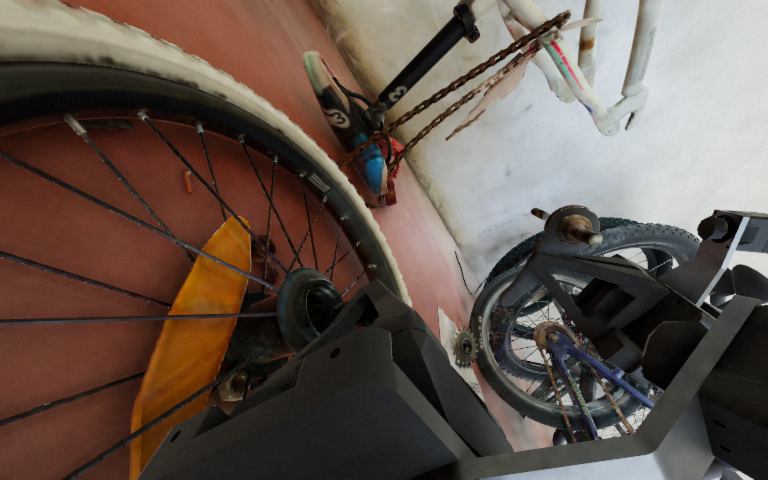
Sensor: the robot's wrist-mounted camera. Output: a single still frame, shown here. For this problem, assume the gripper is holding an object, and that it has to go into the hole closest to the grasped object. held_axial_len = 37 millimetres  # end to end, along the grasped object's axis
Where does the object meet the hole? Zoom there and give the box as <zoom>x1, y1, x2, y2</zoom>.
<zoom>260, 250, 410, 400</zoom>
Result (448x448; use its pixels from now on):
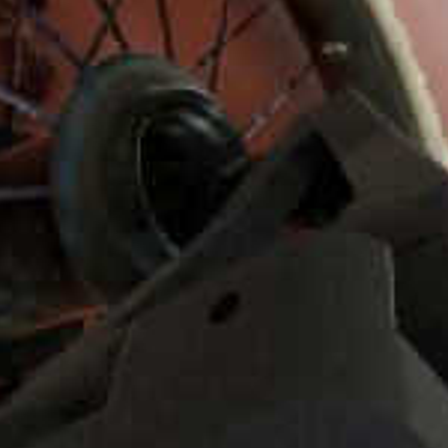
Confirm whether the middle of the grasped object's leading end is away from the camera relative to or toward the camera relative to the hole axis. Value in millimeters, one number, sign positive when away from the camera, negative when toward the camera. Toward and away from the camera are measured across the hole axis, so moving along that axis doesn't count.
4
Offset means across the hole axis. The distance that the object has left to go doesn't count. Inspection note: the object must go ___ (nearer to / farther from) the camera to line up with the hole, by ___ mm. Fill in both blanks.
Nearer to, 4 mm
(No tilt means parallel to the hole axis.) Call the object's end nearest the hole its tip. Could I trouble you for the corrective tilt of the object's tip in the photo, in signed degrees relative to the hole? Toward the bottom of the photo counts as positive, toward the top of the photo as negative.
+3°
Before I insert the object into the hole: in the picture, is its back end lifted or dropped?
Dropped
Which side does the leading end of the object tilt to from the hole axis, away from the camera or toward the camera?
Away
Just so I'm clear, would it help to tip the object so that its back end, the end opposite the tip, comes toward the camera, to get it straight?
No
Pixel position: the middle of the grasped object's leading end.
[244, 219]
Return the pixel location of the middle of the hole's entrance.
[201, 173]
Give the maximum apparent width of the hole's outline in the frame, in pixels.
171 px
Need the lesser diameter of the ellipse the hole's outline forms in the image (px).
106 px
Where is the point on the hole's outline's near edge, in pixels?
[145, 189]
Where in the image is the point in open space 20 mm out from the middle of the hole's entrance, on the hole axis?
[281, 144]
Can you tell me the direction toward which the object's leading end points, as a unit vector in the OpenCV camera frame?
[-0.79, 0.34, 0.52]
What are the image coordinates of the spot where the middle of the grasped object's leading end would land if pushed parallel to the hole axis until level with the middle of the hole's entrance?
[229, 224]
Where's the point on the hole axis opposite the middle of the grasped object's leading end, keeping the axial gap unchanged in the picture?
[216, 168]
